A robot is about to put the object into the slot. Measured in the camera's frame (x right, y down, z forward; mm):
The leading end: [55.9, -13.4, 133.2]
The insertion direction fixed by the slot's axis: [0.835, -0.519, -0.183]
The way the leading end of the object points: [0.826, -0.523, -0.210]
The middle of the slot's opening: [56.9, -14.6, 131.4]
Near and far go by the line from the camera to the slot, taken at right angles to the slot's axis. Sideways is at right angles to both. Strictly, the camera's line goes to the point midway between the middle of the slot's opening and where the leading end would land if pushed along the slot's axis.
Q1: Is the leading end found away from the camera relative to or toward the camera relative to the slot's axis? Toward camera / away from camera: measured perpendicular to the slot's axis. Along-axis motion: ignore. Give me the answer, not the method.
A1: Away
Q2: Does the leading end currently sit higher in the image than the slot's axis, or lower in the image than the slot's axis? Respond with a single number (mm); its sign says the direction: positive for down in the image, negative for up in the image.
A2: +0.3
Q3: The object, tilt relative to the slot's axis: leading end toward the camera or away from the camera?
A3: Toward
